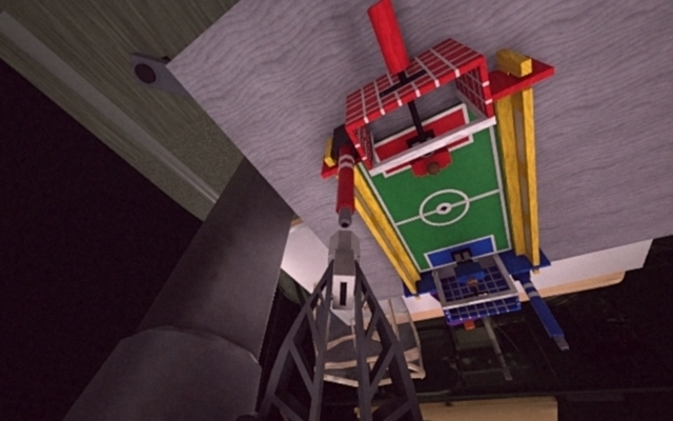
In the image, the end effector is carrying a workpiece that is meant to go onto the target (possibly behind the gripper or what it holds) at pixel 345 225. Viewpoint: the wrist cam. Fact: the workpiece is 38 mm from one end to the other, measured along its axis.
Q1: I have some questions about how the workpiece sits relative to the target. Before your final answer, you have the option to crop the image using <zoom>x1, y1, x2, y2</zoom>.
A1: <zoom>290, 180, 400, 290</zoom>
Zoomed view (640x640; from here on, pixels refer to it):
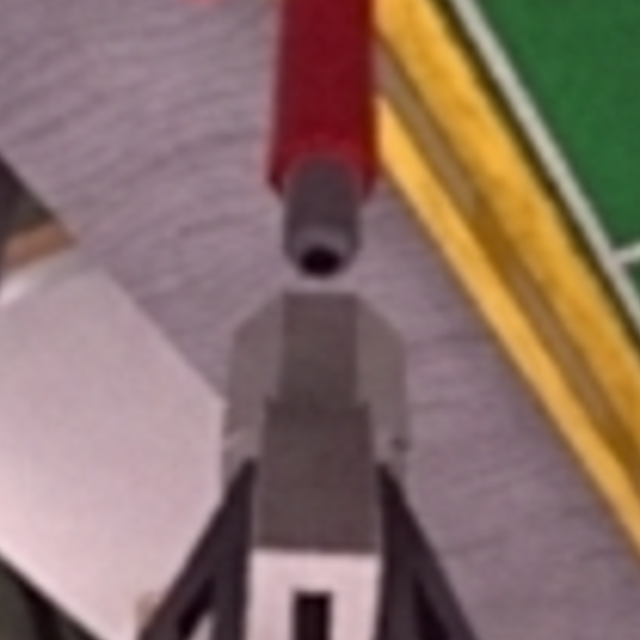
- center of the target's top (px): (321, 261)
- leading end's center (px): (317, 359)
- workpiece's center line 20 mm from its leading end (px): (314, 497)
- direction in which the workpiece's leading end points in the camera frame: [0.04, -0.47, 0.88]
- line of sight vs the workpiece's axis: 35.1 degrees
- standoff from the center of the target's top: 17 mm
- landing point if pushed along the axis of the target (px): (320, 237)
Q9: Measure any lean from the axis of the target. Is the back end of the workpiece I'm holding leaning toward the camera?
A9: Yes.
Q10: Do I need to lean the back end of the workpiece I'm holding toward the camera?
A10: No.
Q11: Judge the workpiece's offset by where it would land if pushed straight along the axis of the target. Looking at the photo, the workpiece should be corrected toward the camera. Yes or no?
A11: No
